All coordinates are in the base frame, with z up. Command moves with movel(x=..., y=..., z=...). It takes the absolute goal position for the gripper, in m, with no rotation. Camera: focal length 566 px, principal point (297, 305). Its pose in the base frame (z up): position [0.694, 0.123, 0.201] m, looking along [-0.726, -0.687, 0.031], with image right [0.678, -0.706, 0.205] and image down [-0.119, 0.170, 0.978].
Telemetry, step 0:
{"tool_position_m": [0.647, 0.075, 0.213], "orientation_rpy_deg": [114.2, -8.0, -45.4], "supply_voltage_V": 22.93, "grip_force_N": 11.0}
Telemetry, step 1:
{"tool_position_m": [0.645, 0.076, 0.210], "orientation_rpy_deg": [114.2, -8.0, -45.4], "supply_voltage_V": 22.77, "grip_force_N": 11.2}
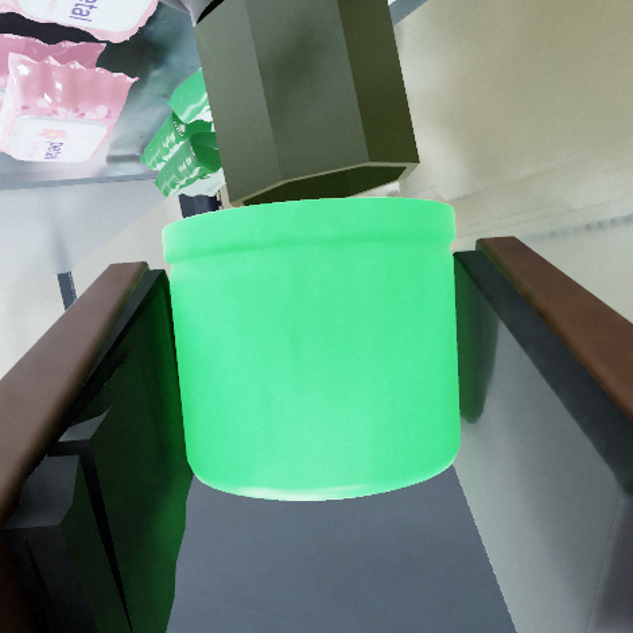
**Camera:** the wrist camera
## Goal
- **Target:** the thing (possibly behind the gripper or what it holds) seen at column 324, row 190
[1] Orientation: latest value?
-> [114.2, -8.0, -45.4]
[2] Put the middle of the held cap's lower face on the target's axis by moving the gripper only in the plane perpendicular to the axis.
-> movel(x=0.639, y=0.065, z=0.210)
